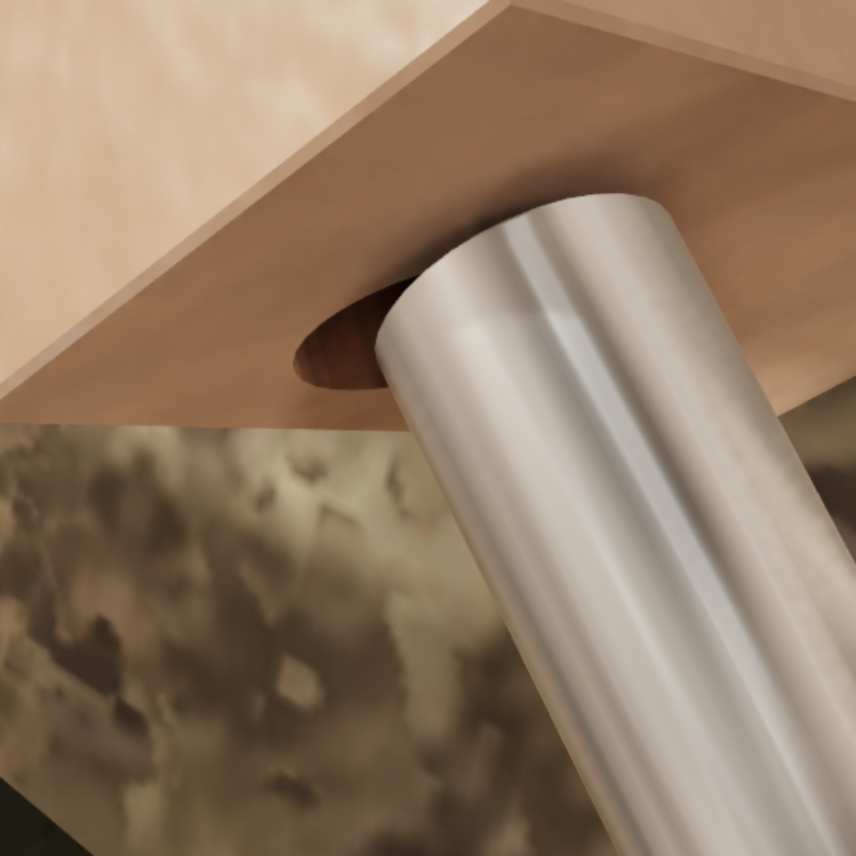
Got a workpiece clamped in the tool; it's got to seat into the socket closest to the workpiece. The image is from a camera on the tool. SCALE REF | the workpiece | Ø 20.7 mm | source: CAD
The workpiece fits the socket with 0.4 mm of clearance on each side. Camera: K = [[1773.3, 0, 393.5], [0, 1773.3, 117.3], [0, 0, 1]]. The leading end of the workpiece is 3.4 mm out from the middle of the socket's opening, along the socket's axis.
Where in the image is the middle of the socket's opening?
[440, 326]
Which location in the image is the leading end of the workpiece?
[523, 289]
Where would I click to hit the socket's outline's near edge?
[419, 274]
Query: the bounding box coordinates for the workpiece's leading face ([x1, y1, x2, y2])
[372, 188, 669, 379]
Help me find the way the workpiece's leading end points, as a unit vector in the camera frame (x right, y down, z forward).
[-0.38, -0.77, 0.52]
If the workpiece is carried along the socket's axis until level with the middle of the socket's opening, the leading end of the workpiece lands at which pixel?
[507, 242]
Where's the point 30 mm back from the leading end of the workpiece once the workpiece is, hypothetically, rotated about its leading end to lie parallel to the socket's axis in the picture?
[688, 766]
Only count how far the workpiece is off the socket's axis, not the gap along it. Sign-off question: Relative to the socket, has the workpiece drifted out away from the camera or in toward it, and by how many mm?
In toward the camera, 11.3 mm
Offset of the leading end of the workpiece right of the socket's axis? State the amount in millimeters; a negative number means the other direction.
+6.0
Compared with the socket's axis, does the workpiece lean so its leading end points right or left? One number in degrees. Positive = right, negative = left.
-7
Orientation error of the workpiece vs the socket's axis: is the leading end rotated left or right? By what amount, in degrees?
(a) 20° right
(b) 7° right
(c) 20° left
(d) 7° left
d
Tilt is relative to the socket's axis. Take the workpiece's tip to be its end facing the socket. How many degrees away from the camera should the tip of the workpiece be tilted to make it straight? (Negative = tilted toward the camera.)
-5°
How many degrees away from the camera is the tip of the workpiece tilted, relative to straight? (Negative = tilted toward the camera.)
5°
